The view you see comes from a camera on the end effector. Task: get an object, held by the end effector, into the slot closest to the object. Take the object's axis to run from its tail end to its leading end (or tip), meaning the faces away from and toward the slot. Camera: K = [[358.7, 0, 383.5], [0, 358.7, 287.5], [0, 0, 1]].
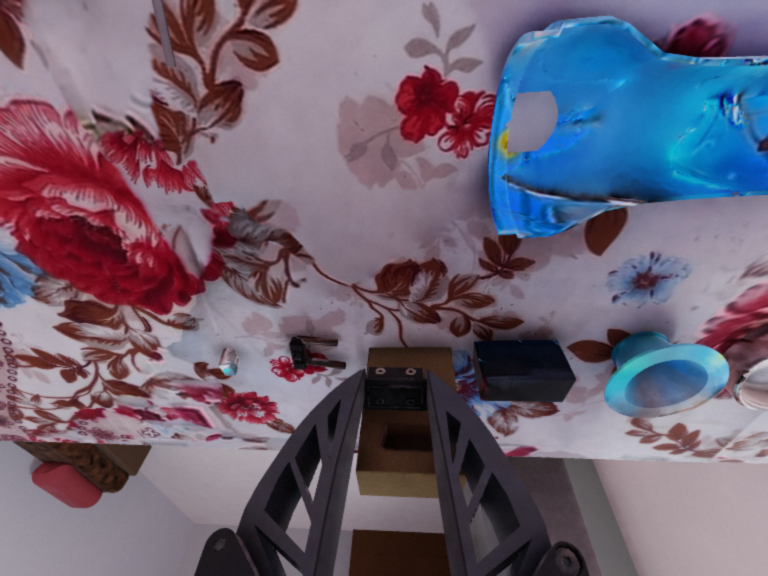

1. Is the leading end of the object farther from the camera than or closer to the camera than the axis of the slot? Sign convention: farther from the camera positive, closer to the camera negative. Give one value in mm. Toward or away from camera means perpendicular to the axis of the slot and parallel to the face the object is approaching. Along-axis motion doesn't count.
4.0

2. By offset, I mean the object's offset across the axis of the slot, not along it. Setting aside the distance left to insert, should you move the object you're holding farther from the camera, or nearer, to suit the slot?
Nearer

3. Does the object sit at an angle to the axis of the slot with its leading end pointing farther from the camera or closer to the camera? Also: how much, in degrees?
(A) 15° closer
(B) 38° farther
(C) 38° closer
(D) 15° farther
A

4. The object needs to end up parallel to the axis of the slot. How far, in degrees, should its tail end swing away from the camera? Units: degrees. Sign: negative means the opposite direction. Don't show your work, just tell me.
-15
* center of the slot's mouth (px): (411, 437)
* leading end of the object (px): (395, 402)
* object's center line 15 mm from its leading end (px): (395, 373)
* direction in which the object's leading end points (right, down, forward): [0.02, 0.91, 0.42]
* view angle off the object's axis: 48°
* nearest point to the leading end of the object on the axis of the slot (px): (412, 411)
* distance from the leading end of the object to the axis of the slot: 7.9 mm
